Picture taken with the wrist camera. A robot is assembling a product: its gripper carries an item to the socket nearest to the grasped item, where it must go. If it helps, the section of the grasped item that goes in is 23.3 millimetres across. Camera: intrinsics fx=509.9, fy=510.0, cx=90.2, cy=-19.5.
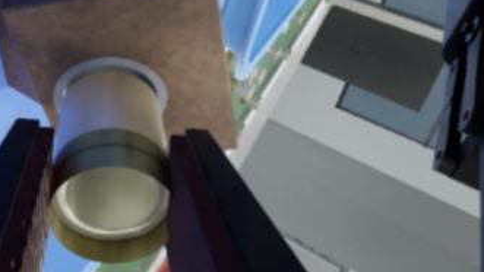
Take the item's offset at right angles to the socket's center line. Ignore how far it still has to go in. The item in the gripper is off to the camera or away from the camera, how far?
To the camera, 5.8 mm.

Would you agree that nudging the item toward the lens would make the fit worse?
Yes

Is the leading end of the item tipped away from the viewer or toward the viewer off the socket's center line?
Away

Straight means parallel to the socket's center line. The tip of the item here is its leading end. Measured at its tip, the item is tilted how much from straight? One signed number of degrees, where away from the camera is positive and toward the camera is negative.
+12°
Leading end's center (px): (110, 113)
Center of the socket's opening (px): (110, 99)
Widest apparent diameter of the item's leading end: 100 px
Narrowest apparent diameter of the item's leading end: 82 px
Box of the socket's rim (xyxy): [62, 64, 157, 130]
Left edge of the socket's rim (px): (62, 99)
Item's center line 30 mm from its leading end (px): (112, 217)
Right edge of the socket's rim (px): (157, 99)
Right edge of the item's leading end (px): (160, 112)
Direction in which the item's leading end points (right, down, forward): [0.02, -0.38, 0.93]
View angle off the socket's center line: 48°
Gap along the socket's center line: 9.5 mm
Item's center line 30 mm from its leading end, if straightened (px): (111, 240)
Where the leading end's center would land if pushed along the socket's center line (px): (109, 83)
